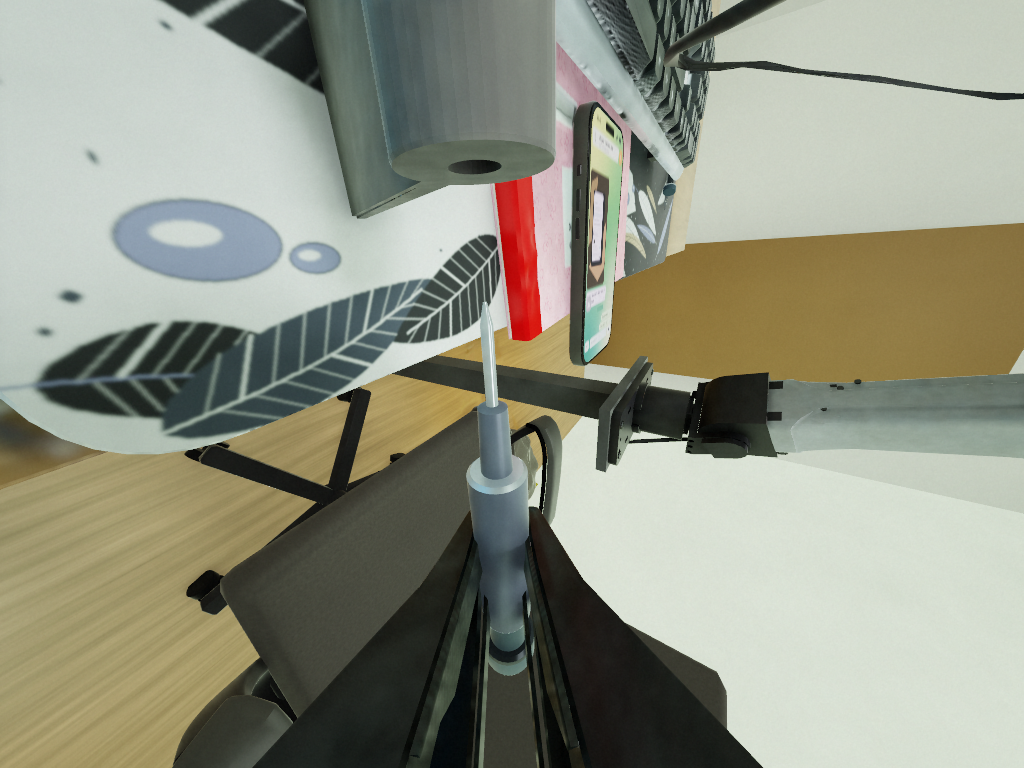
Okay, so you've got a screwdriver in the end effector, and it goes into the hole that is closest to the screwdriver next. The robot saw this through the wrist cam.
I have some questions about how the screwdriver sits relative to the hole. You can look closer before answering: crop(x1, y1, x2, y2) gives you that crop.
crop(280, 100, 650, 470)
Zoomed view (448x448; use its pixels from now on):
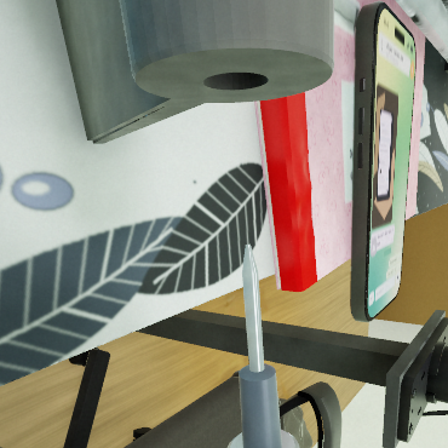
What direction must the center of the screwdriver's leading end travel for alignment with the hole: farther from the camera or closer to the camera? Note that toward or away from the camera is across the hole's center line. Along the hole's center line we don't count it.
closer
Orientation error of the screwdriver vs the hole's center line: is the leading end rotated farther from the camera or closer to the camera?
closer
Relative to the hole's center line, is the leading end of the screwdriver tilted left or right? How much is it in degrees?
right, 1°
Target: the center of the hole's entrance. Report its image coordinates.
(235, 81)
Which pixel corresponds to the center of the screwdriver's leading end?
(248, 244)
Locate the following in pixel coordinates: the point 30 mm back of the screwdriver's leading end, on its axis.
(260, 419)
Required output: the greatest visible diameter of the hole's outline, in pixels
65 px
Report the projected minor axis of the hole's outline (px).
18 px
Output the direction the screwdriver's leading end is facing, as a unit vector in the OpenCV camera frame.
[-0.04, -0.91, -0.41]
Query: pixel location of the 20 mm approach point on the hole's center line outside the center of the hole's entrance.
(250, 253)
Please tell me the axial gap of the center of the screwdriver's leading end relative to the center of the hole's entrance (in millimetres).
19 mm
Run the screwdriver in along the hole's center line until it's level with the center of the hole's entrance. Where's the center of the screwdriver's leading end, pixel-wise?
(234, 85)
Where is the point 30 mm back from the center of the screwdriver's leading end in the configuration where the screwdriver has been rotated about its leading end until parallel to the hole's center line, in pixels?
(263, 422)
